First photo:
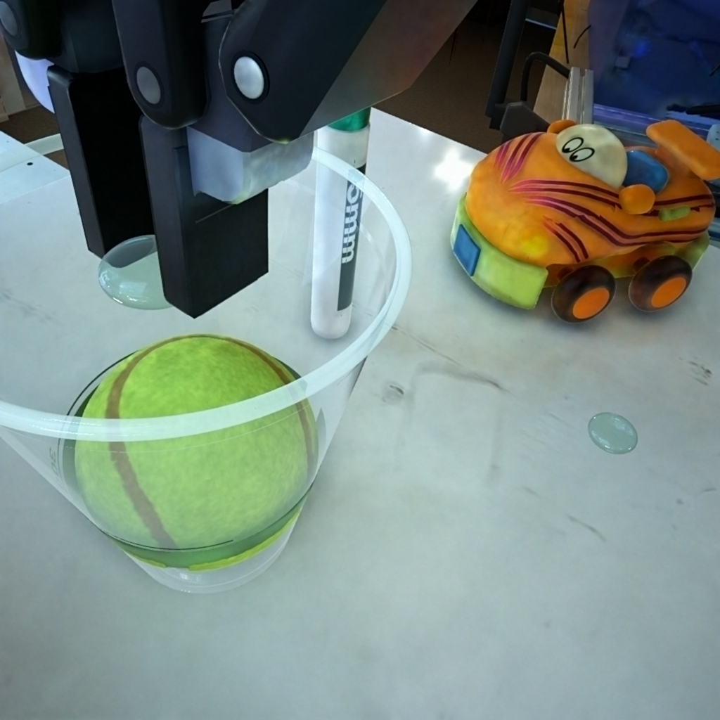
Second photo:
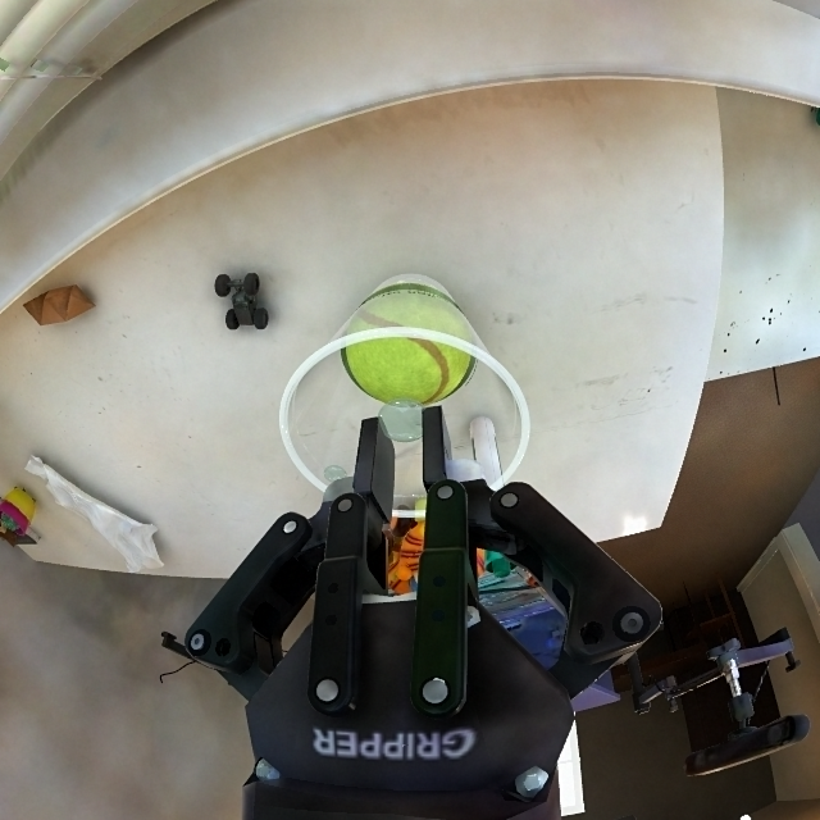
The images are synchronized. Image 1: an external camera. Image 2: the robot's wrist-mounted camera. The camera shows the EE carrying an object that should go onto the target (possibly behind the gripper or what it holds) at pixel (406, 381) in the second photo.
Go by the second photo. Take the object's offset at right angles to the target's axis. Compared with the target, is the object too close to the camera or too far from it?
Too close
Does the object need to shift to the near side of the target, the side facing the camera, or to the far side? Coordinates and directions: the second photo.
far
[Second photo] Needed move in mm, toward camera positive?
-3.9 mm
